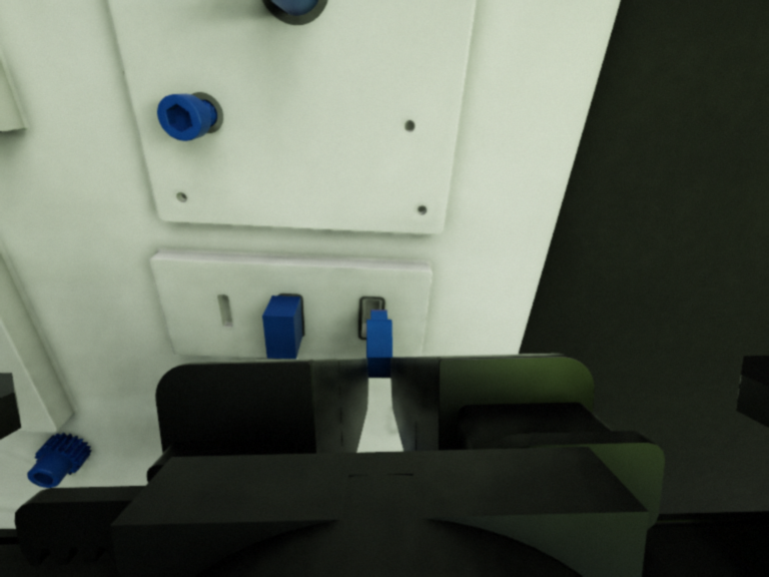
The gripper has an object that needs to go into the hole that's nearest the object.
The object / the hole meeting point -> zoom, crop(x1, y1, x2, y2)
crop(310, 260, 430, 380)
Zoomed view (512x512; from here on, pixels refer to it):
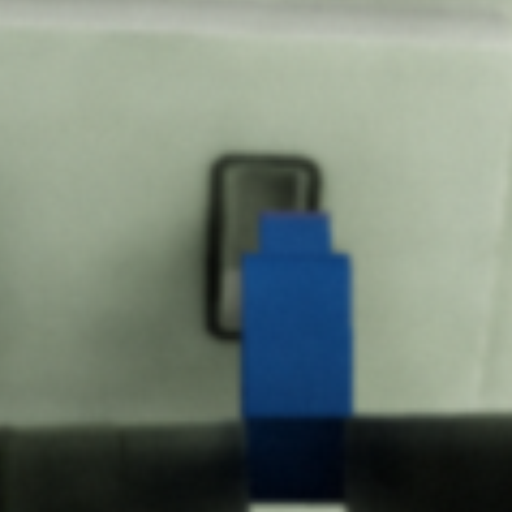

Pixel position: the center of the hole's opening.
(261, 252)

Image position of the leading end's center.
(292, 290)

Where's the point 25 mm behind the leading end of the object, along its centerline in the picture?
(296, 455)

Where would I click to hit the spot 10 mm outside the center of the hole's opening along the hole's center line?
(260, 308)

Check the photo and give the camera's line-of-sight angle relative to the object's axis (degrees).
33.8°

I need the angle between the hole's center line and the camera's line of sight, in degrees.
33.4°

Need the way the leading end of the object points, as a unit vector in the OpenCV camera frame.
[-0.03, -0.47, 0.88]

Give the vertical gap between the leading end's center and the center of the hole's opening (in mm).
10 mm

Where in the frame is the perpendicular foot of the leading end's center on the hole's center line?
(260, 305)

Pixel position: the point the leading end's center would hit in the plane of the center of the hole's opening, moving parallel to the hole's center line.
(291, 237)

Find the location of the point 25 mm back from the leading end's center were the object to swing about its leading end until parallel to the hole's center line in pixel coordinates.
(294, 459)

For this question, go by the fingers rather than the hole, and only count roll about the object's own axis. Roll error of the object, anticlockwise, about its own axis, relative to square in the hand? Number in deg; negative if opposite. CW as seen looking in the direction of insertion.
-2.6

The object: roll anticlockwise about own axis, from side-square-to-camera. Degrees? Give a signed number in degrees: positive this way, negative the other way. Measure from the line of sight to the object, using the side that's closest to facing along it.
-2.4

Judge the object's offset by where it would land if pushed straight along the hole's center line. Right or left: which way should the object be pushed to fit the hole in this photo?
It should be pushed to the left.

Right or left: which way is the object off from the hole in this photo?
It's off to the right.

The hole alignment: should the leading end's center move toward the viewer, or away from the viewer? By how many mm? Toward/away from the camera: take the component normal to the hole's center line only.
away, 2 mm

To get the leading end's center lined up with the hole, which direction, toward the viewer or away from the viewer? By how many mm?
away, 2 mm

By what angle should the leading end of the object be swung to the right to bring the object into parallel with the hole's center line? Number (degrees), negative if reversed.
0.4
